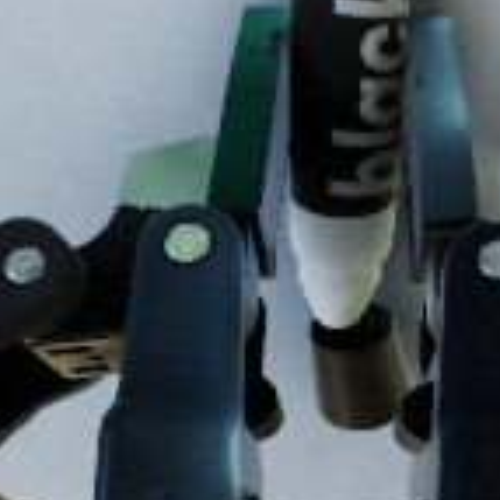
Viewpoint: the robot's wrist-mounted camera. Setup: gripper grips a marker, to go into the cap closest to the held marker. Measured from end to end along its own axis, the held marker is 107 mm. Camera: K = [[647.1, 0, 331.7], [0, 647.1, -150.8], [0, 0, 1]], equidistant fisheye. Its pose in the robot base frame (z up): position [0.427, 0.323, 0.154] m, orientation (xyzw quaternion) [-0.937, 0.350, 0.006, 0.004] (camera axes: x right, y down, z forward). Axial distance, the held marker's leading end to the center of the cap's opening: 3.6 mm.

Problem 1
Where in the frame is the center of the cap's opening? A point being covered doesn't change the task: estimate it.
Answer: (350, 325)
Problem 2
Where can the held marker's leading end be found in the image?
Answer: (337, 314)
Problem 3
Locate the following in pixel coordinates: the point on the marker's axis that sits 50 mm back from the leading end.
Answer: (346, 75)
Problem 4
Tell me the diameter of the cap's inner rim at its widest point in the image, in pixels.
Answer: 78 px
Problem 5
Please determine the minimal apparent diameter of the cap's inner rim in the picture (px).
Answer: 47 px
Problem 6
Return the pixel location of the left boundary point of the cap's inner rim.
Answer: (312, 332)
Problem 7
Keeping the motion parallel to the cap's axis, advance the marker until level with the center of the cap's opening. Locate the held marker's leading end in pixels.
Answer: (340, 327)
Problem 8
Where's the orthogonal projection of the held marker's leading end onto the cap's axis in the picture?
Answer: (348, 312)
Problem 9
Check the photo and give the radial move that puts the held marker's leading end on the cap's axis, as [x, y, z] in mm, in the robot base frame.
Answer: [1.6, -1.0, -0.3]
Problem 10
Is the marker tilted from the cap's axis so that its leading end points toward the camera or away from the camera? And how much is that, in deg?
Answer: away, 1°
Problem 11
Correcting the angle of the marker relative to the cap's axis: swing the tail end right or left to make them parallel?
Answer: left
